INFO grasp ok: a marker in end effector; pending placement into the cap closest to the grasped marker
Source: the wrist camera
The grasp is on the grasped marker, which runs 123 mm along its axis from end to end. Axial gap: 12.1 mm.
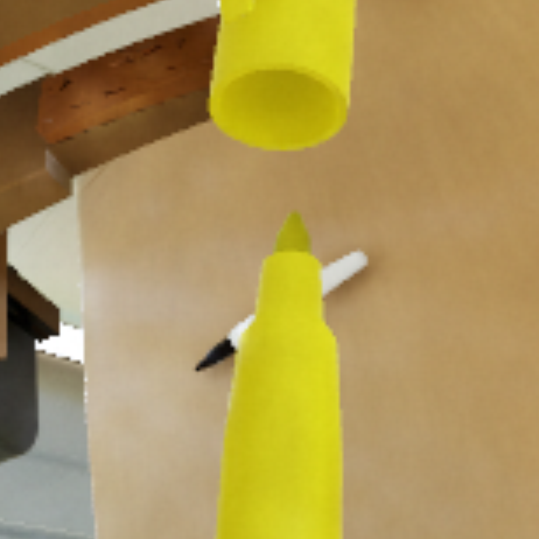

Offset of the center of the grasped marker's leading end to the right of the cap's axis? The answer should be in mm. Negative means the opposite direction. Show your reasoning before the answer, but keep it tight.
Leading end at (294, 214), cap at (278, 108)
Gap along the axis ≈ 12.1 mm
Pushed straight in, it lands at (301, 125)
Its miss has a component of 24.8 px to the right
Scale that way ≈ 10.43 px/mm
Offset = 24.8 / 10.43 = 2.4 mm
Final answer: 2.4
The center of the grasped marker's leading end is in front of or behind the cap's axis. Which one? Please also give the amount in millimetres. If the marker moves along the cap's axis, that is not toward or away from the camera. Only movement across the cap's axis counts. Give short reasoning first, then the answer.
Leading end at (294, 214), cap at (278, 108)
Gap along the axis ≈ 12.1 mm
Pushed straight in, it lands at (301, 125)
Its miss has a component of 14.9 px away from the viewer
Scale that way ≈ 6.49 px/mm
Offset = 14.9 / 6.49 = 2.3 mm
Final answer: 2.3 mm behind
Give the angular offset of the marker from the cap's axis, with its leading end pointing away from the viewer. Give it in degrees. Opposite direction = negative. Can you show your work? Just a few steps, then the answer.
If it were straight, the marker would be seen about 53° from end-on
It's seen about 54° from end-on
Its back end leans 54 - 53 = 1° away from the viewer, so its leading end points toward the viewer
Final answer: -1
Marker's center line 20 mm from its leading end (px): (284, 404)
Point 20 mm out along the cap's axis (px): (262, 267)
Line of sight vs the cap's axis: 45 degrees
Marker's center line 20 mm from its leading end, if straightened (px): (281, 402)
